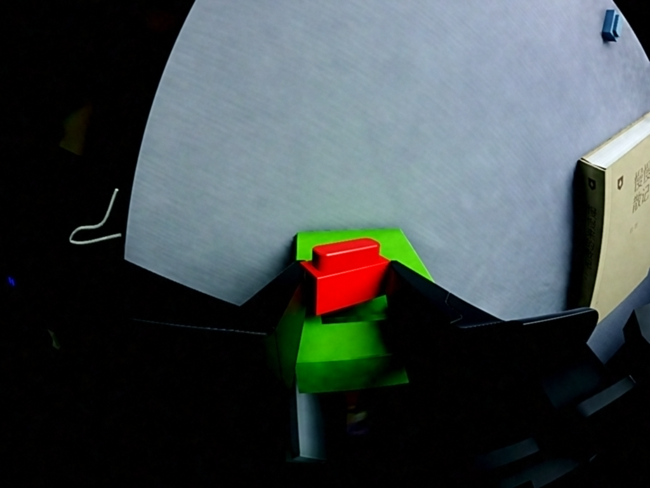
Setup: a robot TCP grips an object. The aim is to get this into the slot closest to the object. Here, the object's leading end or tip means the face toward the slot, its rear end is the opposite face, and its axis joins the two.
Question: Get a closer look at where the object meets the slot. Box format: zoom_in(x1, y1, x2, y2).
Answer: zoom_in(260, 200, 460, 400)
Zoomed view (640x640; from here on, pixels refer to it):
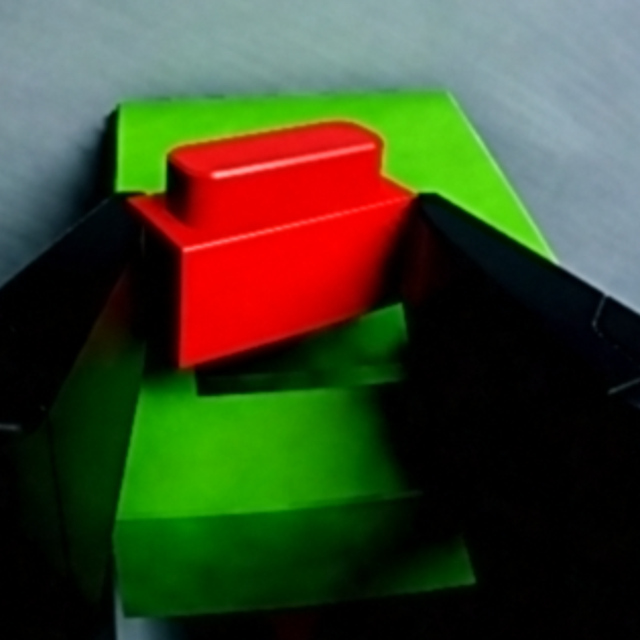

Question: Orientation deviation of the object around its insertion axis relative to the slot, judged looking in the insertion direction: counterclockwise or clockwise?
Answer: counterclockwise

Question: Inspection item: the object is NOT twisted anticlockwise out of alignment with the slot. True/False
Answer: False

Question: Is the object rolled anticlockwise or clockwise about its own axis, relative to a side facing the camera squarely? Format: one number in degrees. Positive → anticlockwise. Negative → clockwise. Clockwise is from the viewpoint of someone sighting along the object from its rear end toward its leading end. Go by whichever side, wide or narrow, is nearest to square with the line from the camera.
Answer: 34

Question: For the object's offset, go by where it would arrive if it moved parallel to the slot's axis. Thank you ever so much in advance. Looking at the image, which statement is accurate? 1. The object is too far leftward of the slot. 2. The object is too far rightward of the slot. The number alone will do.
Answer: 1

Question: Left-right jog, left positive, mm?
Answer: -8 mm

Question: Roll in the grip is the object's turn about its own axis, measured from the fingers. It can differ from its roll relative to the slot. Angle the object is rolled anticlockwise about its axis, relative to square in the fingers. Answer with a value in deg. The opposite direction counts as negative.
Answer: 28

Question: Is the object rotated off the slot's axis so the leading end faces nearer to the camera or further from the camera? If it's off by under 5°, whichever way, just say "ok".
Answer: nearer

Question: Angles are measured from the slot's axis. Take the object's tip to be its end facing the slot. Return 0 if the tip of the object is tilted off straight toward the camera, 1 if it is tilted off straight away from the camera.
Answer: 0
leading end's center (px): (268, 307)
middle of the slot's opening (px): (325, 342)
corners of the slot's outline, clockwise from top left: (189, 309), (434, 293), (468, 374), (197, 396)
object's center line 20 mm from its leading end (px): (277, 159)
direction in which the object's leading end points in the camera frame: [-0.02, 0.94, 0.34]

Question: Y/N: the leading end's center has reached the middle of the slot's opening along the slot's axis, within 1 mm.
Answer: no
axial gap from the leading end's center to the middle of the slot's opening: 6 mm
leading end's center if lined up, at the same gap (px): (328, 307)
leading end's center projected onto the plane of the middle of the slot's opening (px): (267, 342)
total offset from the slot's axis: 8 mm
